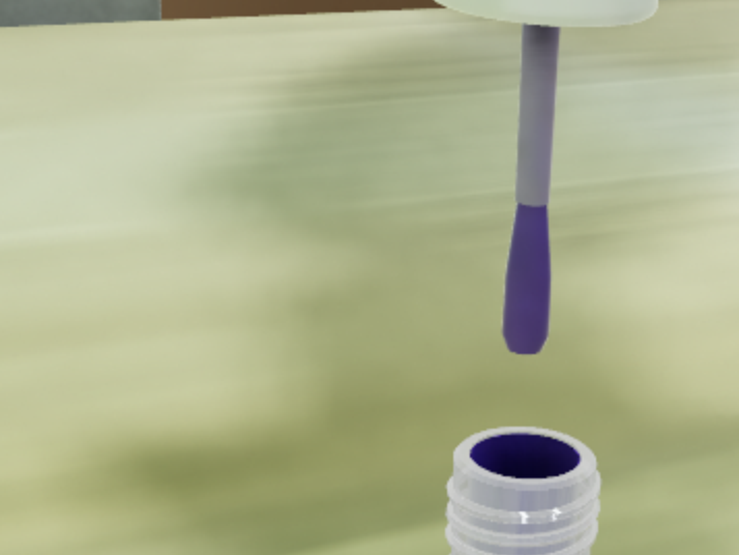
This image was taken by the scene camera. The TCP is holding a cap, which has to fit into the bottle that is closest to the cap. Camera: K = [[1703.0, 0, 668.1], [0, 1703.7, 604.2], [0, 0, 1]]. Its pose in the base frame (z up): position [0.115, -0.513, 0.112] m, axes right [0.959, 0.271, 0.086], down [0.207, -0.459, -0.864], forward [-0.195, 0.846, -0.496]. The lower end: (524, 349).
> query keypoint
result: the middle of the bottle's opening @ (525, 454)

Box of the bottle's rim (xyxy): [471, 431, 579, 478]
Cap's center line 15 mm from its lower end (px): (533, 169)
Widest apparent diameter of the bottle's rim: 108 px
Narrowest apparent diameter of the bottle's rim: 45 px
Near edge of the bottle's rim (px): (524, 478)
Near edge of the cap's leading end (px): (523, 358)
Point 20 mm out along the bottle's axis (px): (536, 221)
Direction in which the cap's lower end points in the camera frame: [-0.09, 0.87, 0.49]
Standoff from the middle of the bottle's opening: 8 mm
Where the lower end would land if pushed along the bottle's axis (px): (520, 439)
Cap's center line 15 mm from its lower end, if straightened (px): (532, 170)

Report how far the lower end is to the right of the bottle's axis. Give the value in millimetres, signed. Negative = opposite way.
-1

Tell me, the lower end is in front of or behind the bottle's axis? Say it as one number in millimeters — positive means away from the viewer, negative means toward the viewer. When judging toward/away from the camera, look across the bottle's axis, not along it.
3

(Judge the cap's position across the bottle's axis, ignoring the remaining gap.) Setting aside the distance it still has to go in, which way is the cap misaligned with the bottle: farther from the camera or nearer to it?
Farther

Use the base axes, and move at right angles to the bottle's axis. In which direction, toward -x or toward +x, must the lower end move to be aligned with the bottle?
+x

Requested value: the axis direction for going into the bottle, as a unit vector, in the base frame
[0.00, 0.00, -1.00]

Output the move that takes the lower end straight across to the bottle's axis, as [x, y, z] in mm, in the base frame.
[1.4, -2.6, 0.0]

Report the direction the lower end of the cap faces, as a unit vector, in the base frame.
[0.00, -0.01, -1.00]

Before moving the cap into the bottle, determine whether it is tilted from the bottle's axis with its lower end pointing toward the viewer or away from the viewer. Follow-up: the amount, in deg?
0 degrees
